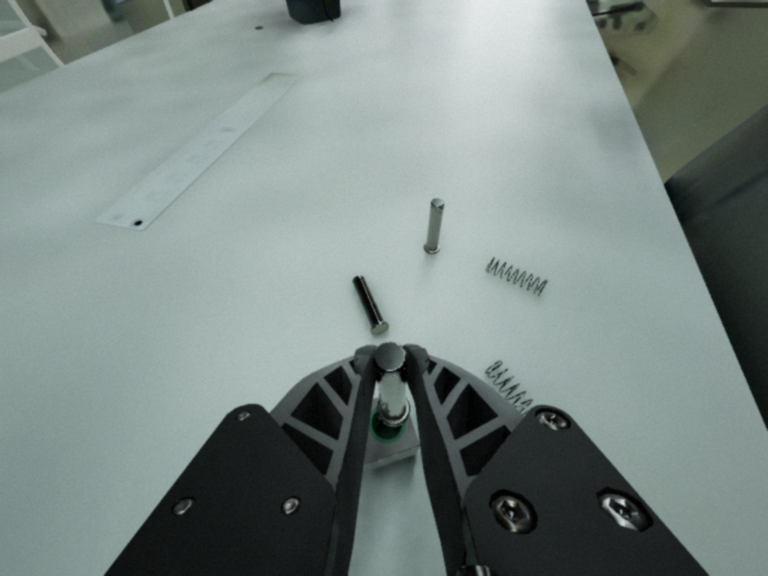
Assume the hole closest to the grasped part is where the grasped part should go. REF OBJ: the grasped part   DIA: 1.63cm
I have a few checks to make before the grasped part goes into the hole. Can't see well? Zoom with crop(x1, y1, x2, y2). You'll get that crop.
crop(350, 330, 460, 440)
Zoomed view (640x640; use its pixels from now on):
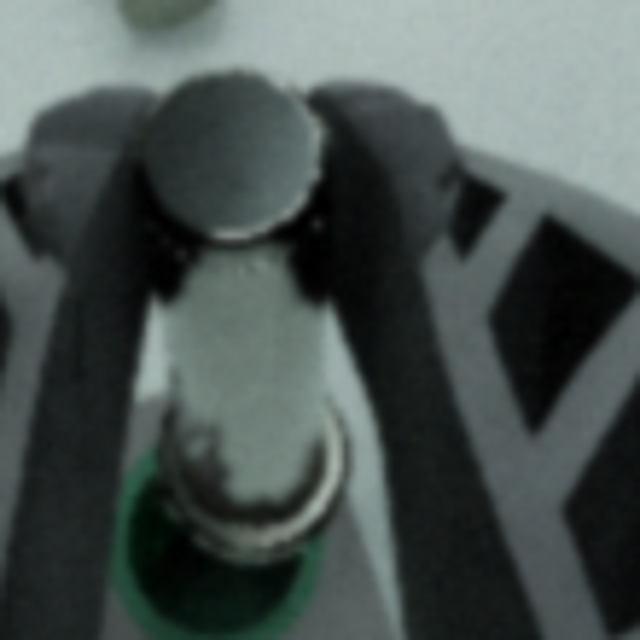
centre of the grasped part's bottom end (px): (253, 461)
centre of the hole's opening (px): (214, 538)
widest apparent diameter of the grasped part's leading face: 200 px
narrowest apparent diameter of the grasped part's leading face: 192 px
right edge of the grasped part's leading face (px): (350, 459)
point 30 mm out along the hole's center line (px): (203, 464)
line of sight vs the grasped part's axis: 16.8°
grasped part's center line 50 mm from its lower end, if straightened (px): (243, 260)
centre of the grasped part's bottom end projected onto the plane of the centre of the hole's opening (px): (257, 539)
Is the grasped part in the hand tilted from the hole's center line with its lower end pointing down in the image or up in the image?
down
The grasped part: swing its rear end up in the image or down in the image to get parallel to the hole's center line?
down
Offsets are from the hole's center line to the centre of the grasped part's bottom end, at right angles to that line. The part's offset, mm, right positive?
4.3 mm
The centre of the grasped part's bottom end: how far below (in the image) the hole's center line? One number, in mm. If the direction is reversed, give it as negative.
0.1
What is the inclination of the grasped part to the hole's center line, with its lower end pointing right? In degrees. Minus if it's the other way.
0.5
